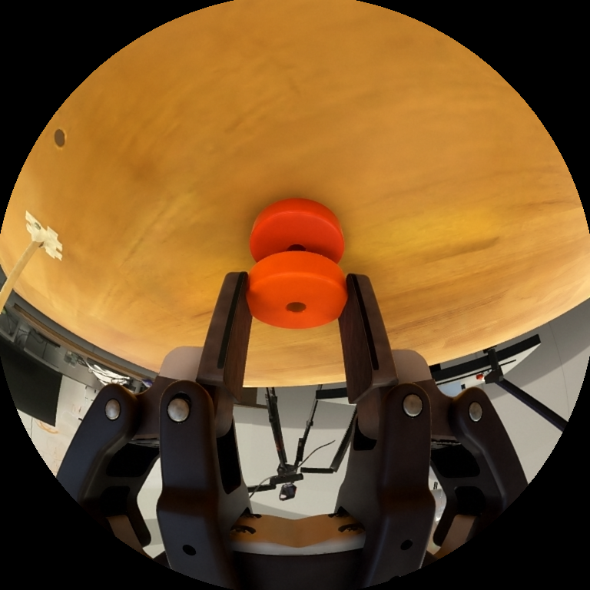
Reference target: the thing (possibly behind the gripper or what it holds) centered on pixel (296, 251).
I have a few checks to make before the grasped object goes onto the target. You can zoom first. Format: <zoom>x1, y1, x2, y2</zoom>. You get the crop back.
<zoom>220, 170, 380, 330</zoom>
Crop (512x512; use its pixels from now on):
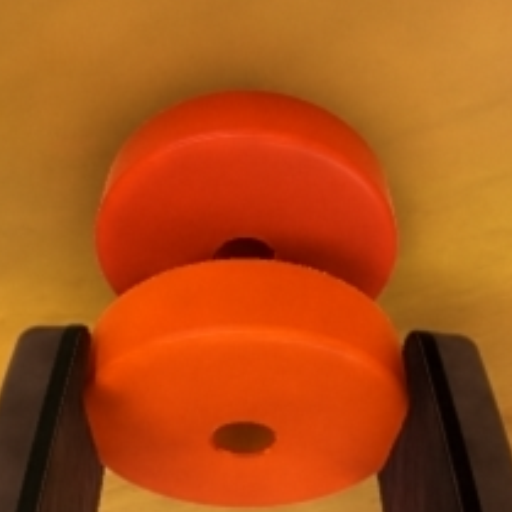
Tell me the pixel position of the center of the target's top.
(245, 260)
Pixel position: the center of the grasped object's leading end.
(244, 368)
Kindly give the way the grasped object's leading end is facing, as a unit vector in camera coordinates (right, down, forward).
[0.01, -0.83, 0.56]
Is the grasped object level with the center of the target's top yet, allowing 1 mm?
no
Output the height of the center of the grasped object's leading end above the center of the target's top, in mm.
11.0 mm
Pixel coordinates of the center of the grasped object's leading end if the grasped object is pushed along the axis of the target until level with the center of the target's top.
(246, 298)
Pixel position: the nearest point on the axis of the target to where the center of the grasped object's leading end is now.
(243, 331)
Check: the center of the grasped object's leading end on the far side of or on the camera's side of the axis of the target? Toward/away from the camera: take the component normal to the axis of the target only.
far side
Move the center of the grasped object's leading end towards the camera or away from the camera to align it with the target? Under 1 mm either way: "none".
towards
